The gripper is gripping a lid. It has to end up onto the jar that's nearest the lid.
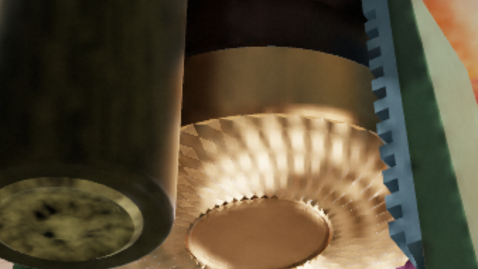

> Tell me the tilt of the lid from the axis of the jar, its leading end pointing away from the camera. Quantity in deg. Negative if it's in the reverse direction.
+1
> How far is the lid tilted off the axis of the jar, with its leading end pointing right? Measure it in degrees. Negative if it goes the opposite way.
-3
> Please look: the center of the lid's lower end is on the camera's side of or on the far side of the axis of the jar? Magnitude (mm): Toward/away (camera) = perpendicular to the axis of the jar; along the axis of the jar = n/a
camera's side, 0.2 mm
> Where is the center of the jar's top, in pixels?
(253, 136)
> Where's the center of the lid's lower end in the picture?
(254, 160)
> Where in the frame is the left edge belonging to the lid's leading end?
(78, 169)
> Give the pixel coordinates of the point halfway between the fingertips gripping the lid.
(253, 106)
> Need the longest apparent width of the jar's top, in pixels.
293 px
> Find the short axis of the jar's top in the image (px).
171 px
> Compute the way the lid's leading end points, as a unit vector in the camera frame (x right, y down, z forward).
[-0.08, -0.70, 0.71]
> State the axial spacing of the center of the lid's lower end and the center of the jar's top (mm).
4.7 mm
